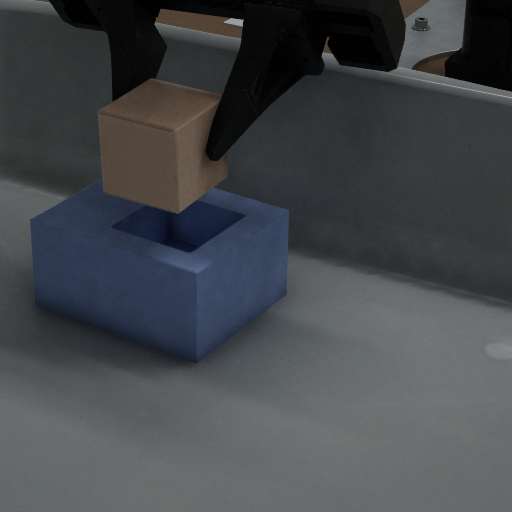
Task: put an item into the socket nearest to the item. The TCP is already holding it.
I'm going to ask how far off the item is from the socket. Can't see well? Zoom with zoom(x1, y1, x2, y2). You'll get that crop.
zoom(10, 80, 280, 350)
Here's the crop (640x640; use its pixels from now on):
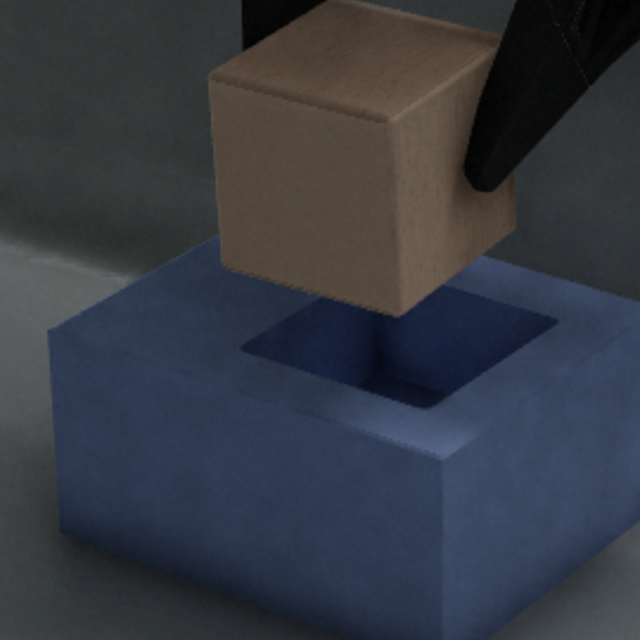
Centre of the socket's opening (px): (400, 334)
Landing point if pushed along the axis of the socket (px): (372, 359)
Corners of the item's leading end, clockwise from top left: (219, 270), (343, 184), (519, 230), (399, 321)
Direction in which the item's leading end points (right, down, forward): [0.01, 0.86, 0.50]

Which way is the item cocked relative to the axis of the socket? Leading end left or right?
Right

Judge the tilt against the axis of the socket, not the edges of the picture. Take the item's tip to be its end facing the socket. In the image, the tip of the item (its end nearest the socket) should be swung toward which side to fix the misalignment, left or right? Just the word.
left
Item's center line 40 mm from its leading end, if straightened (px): (368, 73)

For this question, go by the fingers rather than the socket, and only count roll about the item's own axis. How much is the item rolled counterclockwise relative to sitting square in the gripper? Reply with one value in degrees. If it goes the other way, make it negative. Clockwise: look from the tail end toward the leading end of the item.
-10
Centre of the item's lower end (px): (370, 250)

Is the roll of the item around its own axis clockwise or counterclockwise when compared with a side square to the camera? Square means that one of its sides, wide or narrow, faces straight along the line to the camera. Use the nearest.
Clockwise

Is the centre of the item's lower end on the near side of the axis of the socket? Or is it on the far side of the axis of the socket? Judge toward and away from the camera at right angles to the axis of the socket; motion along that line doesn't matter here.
Near side

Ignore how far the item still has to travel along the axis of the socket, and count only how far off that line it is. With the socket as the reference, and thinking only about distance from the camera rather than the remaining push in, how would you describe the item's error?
Closer to the camera than the target
